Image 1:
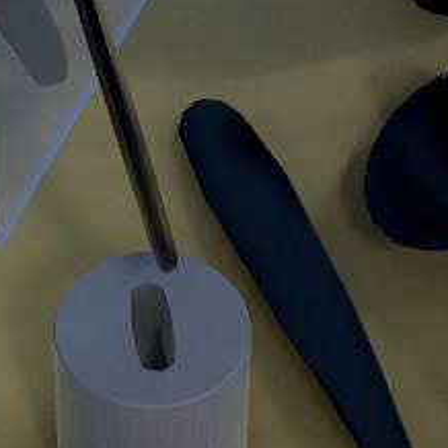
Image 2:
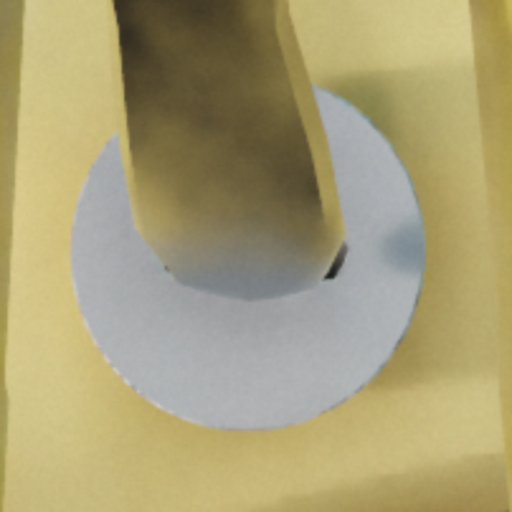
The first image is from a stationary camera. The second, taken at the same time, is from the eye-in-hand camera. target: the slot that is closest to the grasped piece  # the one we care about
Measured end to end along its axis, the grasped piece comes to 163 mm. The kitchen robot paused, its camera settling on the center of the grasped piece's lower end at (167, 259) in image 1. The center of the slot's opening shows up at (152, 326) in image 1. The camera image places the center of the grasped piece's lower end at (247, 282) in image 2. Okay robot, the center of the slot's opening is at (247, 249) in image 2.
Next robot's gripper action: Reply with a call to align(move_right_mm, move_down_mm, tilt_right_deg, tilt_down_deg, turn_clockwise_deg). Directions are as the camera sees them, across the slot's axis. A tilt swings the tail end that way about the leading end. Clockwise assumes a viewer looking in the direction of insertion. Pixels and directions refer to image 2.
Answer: align(-0.4, -2.1, -1, 11, 0)
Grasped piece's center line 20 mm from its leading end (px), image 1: (139, 165)
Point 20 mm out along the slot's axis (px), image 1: (152, 234)
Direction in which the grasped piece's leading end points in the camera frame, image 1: [0.20, 0.60, 0.77]
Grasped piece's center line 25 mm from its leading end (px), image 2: (245, 216)
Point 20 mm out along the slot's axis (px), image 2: (240, 253)
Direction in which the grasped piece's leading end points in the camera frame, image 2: [-0.02, 0.34, 0.94]
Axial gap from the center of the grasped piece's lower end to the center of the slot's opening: 14 mm
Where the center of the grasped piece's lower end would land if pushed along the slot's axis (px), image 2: (252, 277)
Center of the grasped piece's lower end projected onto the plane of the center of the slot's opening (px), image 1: (167, 322)
